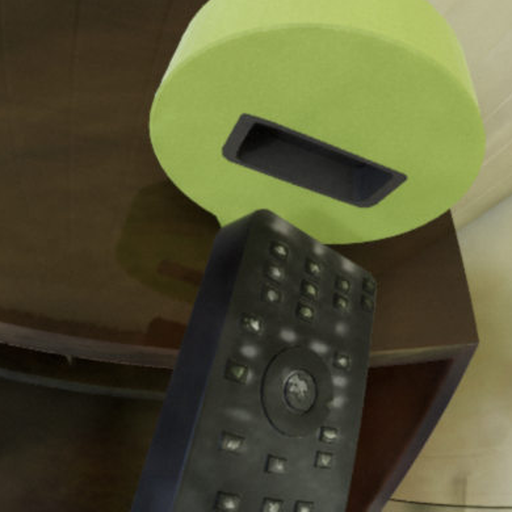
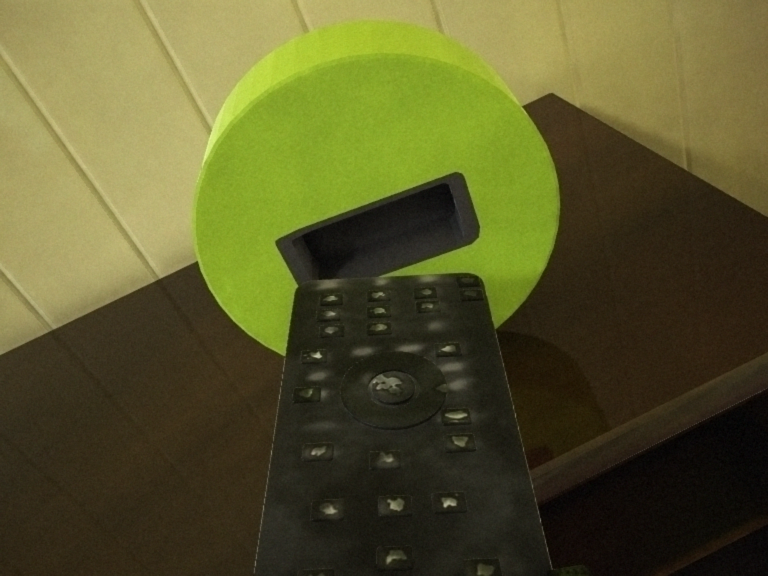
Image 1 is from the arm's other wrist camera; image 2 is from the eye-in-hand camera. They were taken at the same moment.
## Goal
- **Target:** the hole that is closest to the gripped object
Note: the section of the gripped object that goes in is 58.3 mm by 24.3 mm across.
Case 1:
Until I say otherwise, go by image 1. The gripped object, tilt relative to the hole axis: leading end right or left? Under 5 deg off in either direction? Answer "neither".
neither
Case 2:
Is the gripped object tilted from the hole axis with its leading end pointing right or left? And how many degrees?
Right, 4 deg
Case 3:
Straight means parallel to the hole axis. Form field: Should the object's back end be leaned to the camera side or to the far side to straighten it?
The back end should be leaned 3° to the far side.
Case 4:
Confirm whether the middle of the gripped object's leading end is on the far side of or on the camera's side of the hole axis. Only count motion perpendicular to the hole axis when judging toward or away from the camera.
Far side
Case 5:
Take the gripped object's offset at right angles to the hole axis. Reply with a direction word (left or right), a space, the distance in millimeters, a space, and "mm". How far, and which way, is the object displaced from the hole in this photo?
left 1.3 mm
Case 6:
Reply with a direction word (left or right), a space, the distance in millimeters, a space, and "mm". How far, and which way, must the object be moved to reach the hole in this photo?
right 1.3 mm
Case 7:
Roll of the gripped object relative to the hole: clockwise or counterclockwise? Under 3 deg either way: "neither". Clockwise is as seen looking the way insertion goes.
Clockwise
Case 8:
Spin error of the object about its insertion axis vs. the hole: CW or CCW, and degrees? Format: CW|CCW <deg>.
CW 17
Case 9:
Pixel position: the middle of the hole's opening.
(314, 167)
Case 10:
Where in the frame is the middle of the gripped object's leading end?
(301, 251)
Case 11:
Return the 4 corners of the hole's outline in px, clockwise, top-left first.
(255, 120), (396, 175), (360, 204), (232, 158)
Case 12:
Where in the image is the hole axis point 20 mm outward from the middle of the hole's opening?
(309, 210)
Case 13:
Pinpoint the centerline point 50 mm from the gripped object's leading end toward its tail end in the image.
(273, 392)
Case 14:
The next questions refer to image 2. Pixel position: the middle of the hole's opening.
(380, 239)
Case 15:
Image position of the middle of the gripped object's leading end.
(389, 302)
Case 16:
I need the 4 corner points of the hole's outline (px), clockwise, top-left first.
(289, 238), (448, 180), (468, 239), (317, 292)
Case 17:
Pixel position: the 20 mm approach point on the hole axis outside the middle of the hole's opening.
(385, 270)
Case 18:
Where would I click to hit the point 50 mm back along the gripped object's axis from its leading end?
(395, 420)
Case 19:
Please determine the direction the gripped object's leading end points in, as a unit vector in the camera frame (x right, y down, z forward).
[-0.02, -0.60, 0.80]
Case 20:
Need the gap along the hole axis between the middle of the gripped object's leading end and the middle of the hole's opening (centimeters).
3.64 cm
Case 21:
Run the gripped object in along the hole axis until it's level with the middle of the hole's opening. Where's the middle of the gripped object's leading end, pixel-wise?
(379, 242)
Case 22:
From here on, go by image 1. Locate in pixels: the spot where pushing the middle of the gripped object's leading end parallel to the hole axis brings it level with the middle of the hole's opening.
(310, 168)
